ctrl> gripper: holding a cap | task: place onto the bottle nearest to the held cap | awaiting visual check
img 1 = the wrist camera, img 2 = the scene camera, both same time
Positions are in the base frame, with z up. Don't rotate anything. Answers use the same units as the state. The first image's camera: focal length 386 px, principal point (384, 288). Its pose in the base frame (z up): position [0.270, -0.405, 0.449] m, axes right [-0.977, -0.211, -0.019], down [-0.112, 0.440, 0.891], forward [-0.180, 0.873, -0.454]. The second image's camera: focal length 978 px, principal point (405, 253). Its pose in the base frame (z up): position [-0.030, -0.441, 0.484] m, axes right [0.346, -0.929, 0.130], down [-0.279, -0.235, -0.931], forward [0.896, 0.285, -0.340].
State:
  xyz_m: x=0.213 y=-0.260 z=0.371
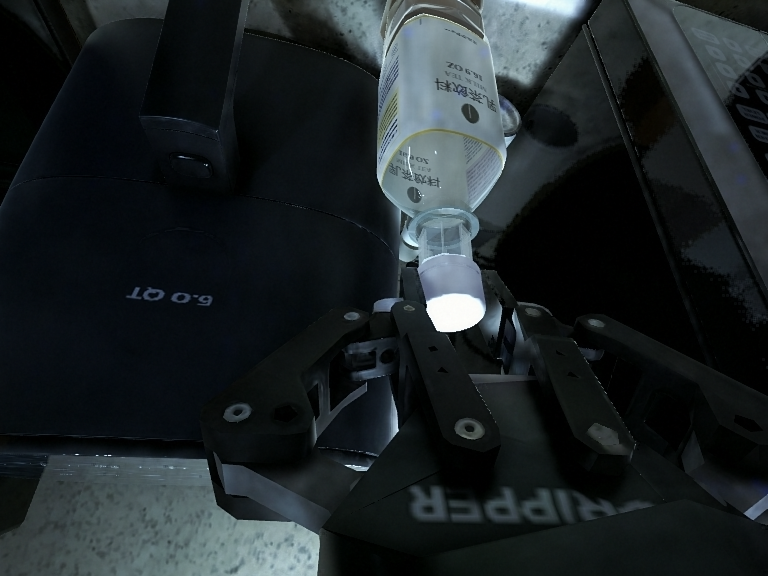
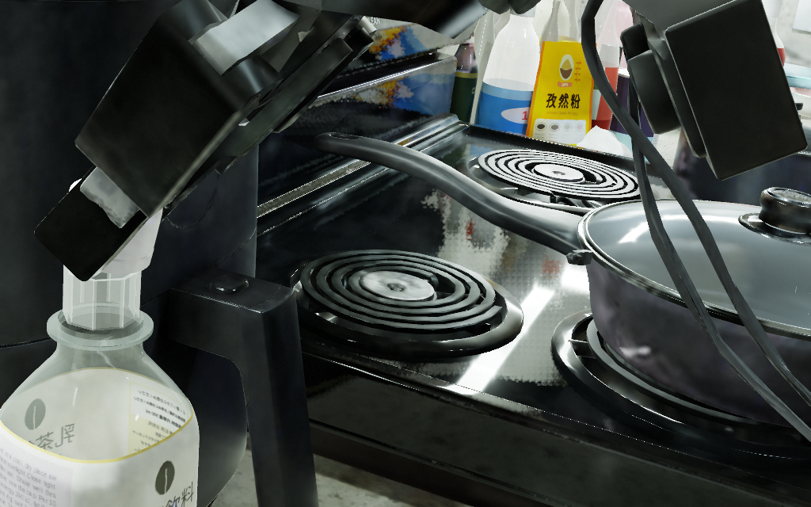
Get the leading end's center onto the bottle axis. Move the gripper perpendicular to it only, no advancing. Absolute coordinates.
x=0.213 y=-0.260 z=0.371
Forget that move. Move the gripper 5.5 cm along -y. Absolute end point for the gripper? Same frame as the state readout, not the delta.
x=0.213 y=-0.315 z=0.371
